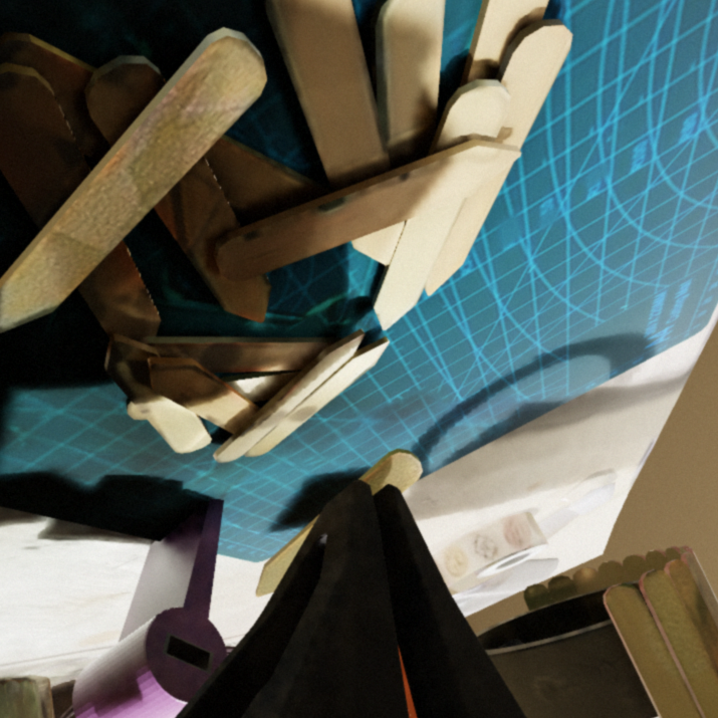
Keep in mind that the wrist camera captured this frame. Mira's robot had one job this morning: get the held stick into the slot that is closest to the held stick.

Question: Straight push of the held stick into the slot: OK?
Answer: No. Swing the held stick's back end 7 deg down in the image and 8 deg towards the camera, pivoting on its leading end. Shift the held stick 4 mm down in the image and 4 mm towards the camera. Then slide it straight in.
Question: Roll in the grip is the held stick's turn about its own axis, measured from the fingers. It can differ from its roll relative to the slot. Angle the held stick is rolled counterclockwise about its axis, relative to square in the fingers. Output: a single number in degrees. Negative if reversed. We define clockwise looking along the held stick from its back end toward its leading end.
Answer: 5
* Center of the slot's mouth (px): (188, 653)
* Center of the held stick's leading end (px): (256, 594)
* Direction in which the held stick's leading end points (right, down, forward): [-0.67, 0.64, 0.38]
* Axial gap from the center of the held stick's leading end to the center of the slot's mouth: 31 mm
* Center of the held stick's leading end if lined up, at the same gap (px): (256, 611)
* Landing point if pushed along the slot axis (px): (190, 637)
